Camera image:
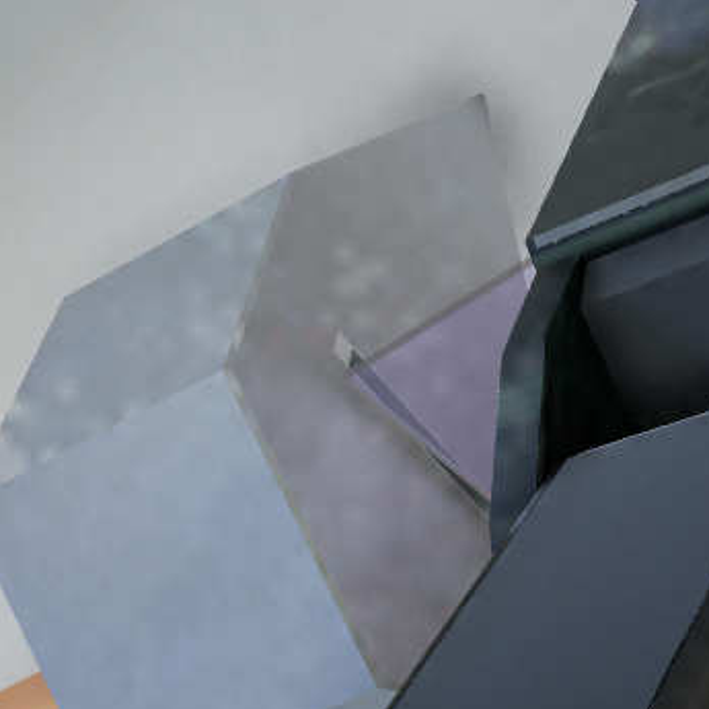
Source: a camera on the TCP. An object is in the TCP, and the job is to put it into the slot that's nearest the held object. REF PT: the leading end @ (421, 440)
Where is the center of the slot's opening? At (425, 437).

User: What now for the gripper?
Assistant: Swing the object's rear end 5° toward the bottom of the picture and 4° nearer to the camera, pivoting on its leading end. Twist it 9° clockwise, as seen from its rear end. Shift the object 4.3 mm further from the camera. Then slide it straight in.
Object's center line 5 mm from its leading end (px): (455, 419)
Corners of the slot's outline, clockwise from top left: (352, 348), (496, 504), (493, 523), (348, 365)
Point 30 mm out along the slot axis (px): (637, 335)
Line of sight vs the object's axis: 65°
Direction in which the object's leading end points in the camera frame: [-0.82, 0.53, 0.20]
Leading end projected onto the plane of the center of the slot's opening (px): (409, 446)
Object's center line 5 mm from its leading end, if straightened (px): (456, 423)
